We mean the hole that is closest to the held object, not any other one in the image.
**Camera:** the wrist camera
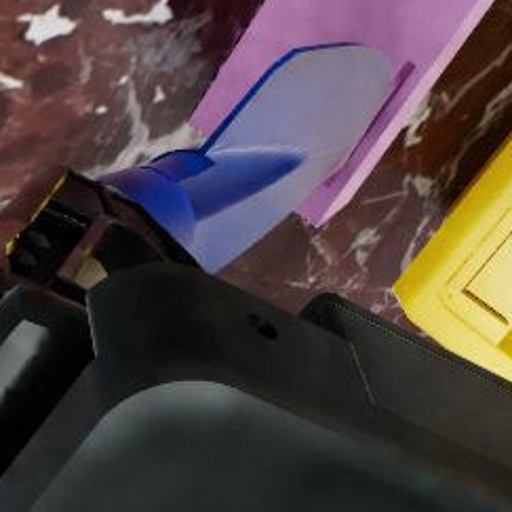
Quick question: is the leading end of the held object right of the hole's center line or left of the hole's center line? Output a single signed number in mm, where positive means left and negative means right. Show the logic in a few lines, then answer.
Leading end at (350, 145), hole at (366, 124)
Gap along the axis ≈ 9.9 mm
Pushed straight in, it lands at (368, 133)
Its miss has a component of 2.3 px right
Scale that way ≈ 4.36 px/mm
Offset = 2.3 / 4.36 = 0.5 mm
Answer: -0.5
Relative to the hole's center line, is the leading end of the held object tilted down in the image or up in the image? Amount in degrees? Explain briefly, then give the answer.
Leading end at (350, 145)
50 mm back along its center line: (263, 172)
If it were straight, that would be at (242, 222)
The difference has a component of 50.2 px up in the image
At about 5.28 px/mm, that's 50.2 / 5.28 = 9.5 mm
Its rear end leans asin(9.5 / 50) = 11° that way, so its leading end points down in the image
Answer: 11° down
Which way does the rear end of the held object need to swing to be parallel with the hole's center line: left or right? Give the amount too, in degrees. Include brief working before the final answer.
Leading end at (350, 145)
50 mm back along its center line: (263, 172)
If it were straight, that would be at (242, 222)
The difference has a component of 20.5 px right
At about 5.07 px/mm, that's 20.5 / 5.07 = 4.0 mm
Its rear end leans asin(4.0 / 50) = 5° that way, so its leading end points left
Answer: 5° left
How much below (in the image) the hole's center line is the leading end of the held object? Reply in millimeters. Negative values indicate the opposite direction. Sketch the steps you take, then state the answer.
Leading end at (350, 145), hole at (366, 124)
Gap along the axis ≈ 9.9 mm
Pushed straight in, it lands at (368, 133)
Its miss has a component of 8.2 px down in the image
Scale that way ≈ 4.49 px/mm
Offset = 8.2 / 4.49 = 1.8 mm
Answer: +1.8
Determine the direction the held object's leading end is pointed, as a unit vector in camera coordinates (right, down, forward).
[0.25, -0.11, 0.96]
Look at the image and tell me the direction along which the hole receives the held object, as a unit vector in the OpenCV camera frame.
[0.34, -0.29, 0.90]
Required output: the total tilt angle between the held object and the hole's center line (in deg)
12
